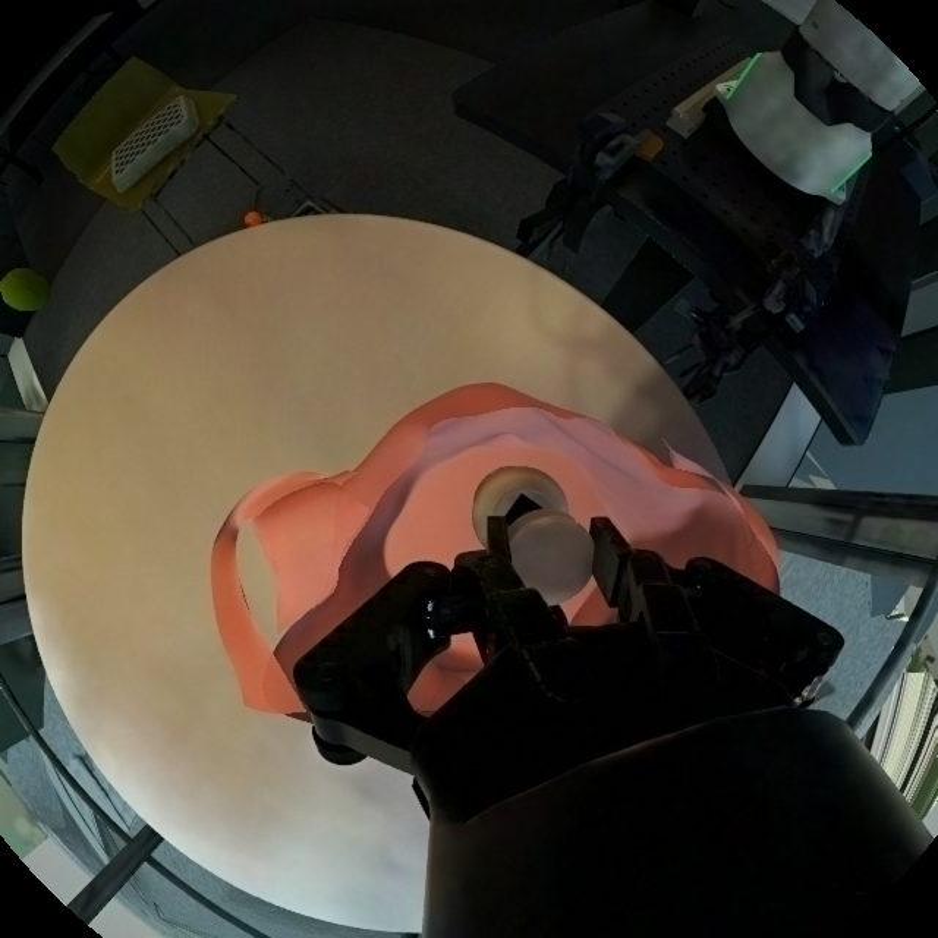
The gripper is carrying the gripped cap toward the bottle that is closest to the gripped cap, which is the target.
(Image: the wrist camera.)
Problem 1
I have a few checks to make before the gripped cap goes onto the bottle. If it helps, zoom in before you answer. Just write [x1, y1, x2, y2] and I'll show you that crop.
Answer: [410, 400, 600, 590]
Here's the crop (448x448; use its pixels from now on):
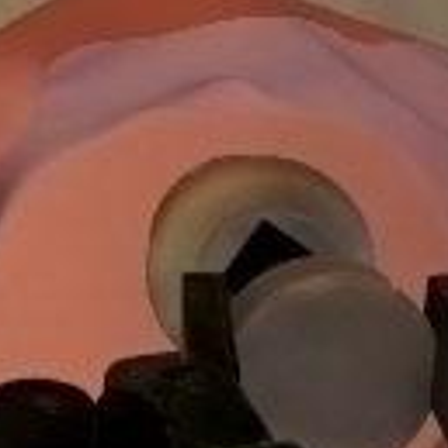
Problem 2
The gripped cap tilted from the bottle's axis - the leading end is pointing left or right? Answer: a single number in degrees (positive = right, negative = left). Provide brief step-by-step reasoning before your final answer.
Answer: Leading end at x=315, y=359
10 mm back along its center line: x=329, y=380
If it were straight, that would be at x=324, y=371
The difference has a component of 4.9 px right
At about 5.81 px/mm, that's 4.9 / 5.81 = 0.8 mm
Its tail end leans asin(0.8 / 10) = 5° that way, so its leading end points left
Answer: -5
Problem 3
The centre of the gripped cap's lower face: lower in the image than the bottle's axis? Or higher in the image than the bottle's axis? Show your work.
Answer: Leading end at x=315, y=359, bottle at x=274, y=285
Gap along the axis ≈ 34.1 mm
Pushed straight on, it lands at x=290, y=325
Its miss has a component of 40.2 px down in the image
Scale that way ≈ 4.6 px/mm
Offset = 40.2 / 4.6 = 8.7 mm
Answer: lower
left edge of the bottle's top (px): x=201, y=286
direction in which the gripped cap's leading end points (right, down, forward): [-0.06, -0.17, 0.98]
